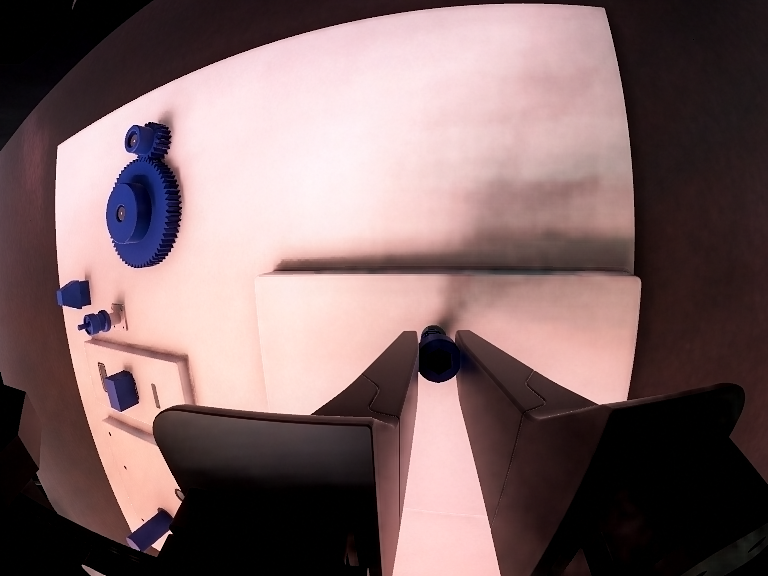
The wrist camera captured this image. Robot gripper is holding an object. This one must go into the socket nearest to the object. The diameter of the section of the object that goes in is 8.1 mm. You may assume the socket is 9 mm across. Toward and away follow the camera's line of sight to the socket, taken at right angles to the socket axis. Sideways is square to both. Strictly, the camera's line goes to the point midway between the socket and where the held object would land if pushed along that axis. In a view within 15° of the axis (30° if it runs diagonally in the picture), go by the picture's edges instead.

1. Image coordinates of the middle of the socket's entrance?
(433, 337)

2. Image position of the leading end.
(431, 340)

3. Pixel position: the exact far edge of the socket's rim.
(427, 348)

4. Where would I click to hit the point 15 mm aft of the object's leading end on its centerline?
(435, 350)

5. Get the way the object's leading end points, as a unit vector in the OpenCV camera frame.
[0.06, -0.06, 1.00]

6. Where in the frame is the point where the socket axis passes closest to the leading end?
(432, 340)

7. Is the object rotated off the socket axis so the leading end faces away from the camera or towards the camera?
Away

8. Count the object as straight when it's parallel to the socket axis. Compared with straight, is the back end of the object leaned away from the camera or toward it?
Toward the camera

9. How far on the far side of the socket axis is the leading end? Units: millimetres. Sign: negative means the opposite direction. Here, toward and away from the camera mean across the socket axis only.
0.1
